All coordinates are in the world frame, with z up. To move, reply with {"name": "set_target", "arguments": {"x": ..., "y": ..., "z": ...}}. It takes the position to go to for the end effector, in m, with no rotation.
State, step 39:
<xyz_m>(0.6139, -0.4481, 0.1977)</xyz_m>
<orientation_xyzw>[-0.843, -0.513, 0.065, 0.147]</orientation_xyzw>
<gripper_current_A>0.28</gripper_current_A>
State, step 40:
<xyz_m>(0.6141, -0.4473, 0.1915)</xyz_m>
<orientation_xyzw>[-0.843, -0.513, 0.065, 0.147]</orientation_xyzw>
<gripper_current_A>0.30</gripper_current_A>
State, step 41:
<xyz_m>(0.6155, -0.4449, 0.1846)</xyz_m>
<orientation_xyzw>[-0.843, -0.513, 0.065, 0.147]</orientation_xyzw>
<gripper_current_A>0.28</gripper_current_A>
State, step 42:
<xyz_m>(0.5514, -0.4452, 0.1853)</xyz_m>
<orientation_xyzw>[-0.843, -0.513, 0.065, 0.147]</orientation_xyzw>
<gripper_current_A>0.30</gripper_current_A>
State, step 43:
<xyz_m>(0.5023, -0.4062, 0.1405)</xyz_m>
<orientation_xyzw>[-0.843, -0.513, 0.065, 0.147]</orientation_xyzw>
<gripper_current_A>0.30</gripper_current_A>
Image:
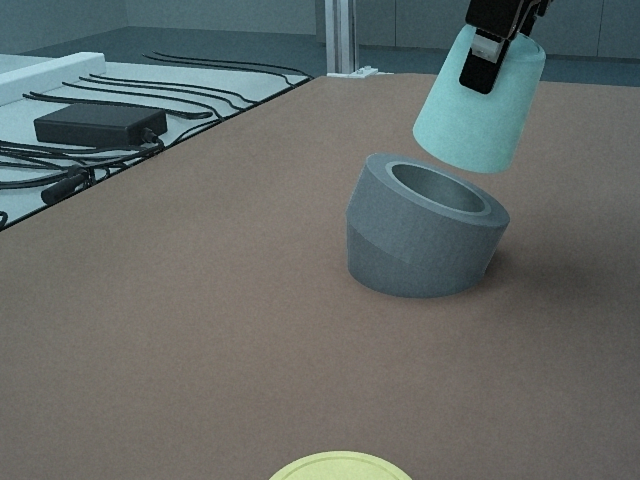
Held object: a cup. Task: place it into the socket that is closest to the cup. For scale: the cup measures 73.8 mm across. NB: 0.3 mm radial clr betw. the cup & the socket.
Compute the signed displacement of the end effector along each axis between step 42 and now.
(-0.0491, 0.0390, -0.0448)
